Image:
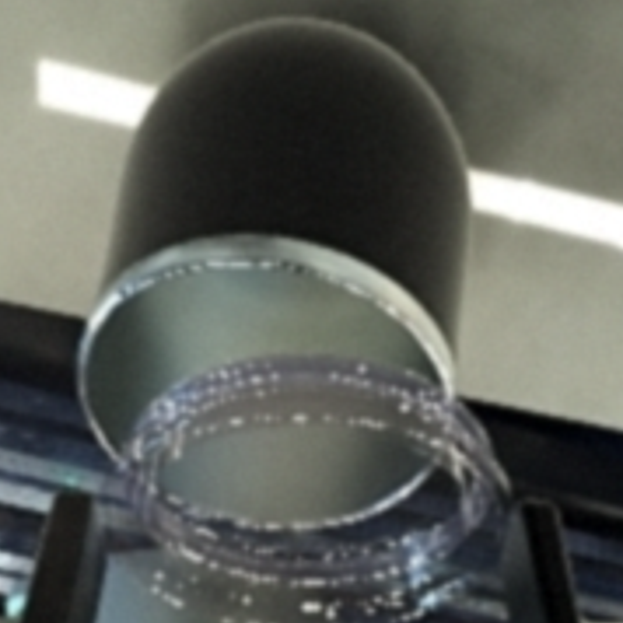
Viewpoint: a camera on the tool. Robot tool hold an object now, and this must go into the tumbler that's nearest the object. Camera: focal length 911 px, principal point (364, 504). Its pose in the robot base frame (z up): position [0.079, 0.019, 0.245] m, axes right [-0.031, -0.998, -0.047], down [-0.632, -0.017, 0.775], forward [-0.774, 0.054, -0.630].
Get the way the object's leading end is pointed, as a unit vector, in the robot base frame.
[0.10, 0.06, -0.99]
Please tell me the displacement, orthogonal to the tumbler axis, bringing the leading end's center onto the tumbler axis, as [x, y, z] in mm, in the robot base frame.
[1.3, 10.3, 0.0]
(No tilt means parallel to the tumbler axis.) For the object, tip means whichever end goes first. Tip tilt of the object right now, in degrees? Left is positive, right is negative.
+4.3°
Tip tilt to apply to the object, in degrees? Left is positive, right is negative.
-4.3°
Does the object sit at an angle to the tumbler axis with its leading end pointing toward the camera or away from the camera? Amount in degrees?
4.8 deg toward
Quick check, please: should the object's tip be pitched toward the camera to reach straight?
No
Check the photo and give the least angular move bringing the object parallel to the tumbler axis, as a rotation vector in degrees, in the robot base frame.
[-3, 5, 0]
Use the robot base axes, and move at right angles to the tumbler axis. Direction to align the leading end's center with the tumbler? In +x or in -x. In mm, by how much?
1.3 mm +x
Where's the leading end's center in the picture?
(310, 469)
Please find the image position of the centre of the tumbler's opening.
(266, 415)
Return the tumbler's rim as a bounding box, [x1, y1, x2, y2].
[84, 267, 445, 524]
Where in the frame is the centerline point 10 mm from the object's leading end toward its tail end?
(309, 511)
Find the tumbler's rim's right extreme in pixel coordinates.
(442, 440)
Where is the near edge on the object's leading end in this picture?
(332, 350)
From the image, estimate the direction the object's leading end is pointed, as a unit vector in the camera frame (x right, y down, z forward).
[-0.01, -0.83, 0.56]
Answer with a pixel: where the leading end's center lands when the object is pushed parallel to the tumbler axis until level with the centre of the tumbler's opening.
(316, 420)
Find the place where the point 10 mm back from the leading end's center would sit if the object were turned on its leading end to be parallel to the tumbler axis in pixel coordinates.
(306, 508)
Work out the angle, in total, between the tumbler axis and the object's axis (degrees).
6.4
